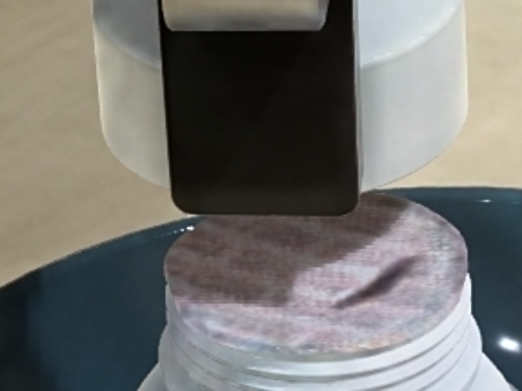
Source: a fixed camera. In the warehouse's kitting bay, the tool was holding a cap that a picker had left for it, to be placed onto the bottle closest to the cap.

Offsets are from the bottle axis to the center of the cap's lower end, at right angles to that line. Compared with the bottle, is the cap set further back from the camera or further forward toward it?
Further back

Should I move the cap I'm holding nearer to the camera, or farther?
I should move it nearer.

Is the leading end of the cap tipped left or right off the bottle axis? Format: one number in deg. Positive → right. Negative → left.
+1

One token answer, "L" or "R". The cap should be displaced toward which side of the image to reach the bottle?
R

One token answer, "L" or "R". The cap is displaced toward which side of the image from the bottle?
L
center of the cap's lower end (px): x=284, y=112
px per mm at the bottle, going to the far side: 4.5
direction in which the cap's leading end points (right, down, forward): [0.05, 0.81, 0.59]
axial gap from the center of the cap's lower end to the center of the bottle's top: 11.7 mm
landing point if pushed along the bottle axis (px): x=288, y=195
